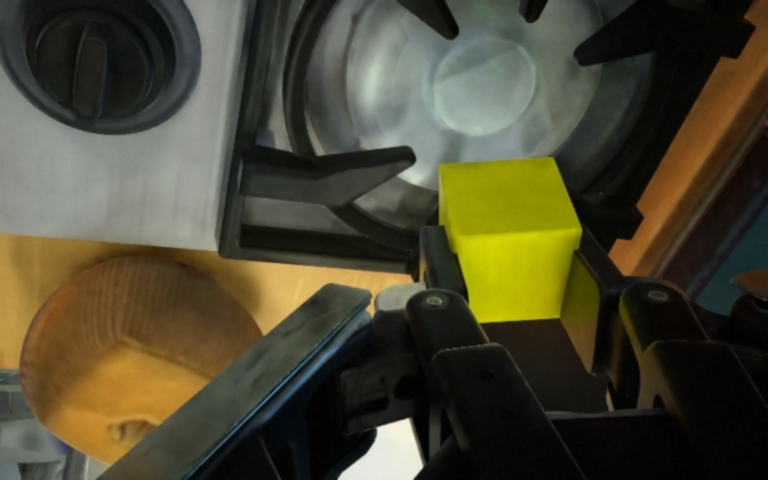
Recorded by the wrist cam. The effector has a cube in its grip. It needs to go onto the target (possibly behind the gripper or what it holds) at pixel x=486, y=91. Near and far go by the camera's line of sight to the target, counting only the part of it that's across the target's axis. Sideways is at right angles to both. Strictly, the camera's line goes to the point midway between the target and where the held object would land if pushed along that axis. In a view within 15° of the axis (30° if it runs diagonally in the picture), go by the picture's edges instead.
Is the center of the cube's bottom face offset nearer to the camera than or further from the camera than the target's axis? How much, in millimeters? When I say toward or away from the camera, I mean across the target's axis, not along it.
12 mm further

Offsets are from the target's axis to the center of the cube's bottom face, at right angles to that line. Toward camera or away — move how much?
12 mm toward the camera.

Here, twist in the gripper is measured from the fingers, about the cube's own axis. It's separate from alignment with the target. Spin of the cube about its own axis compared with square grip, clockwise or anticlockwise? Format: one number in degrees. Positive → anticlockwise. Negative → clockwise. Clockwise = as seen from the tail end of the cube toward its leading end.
2

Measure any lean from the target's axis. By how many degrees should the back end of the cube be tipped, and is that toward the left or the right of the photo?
9°, toward the right.

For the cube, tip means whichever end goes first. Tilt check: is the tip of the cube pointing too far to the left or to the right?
right

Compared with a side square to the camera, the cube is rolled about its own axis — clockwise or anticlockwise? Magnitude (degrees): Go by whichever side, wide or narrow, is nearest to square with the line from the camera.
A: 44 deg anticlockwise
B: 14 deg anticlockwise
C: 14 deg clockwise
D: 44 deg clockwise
C
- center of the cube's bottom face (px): (493, 204)
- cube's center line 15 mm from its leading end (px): (502, 241)
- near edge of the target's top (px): (463, 52)
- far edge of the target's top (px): (508, 127)
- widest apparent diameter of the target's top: 105 px
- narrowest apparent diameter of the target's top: 86 px
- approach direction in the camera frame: [-0.19, -0.60, 0.77]
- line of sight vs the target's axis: 32 deg
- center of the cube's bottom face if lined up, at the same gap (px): (524, 143)
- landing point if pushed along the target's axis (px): (460, 147)
